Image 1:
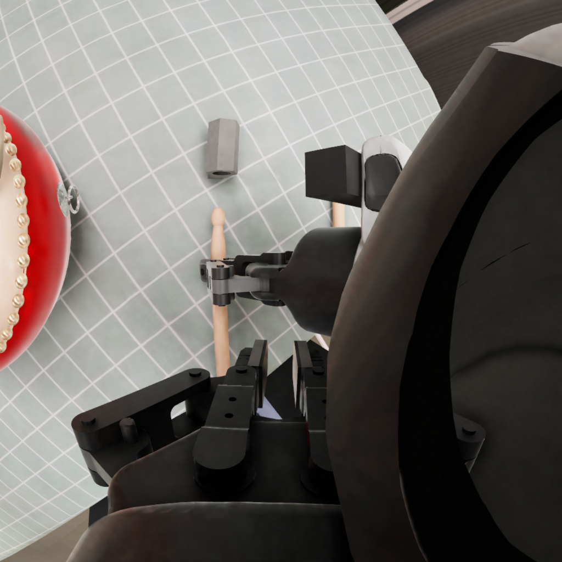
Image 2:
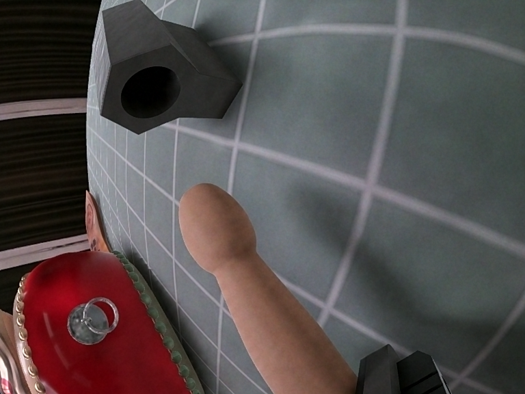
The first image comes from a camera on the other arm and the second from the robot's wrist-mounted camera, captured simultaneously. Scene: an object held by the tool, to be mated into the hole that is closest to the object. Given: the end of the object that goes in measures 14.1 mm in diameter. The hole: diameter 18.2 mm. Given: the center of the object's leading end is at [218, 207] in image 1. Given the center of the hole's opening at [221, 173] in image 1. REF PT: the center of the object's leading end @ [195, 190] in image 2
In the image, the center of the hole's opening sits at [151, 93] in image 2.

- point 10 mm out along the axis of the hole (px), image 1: [221, 183]
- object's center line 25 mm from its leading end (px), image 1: [218, 232]
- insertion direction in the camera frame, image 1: [0.02, -0.99, -0.16]
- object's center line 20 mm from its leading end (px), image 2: [240, 271]
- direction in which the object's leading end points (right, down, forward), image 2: [-0.52, -0.78, 0.33]
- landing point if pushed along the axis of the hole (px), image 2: [153, 100]
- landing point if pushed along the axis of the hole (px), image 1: [219, 173]
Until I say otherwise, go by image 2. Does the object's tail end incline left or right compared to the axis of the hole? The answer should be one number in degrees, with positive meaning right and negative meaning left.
1
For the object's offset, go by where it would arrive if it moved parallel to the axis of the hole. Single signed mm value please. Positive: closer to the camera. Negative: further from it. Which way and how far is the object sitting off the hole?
-2.5
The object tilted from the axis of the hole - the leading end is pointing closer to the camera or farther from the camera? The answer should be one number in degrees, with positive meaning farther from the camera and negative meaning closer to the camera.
1
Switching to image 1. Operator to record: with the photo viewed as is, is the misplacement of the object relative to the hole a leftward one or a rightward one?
Leftward
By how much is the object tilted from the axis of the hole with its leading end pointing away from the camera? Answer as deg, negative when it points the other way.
0
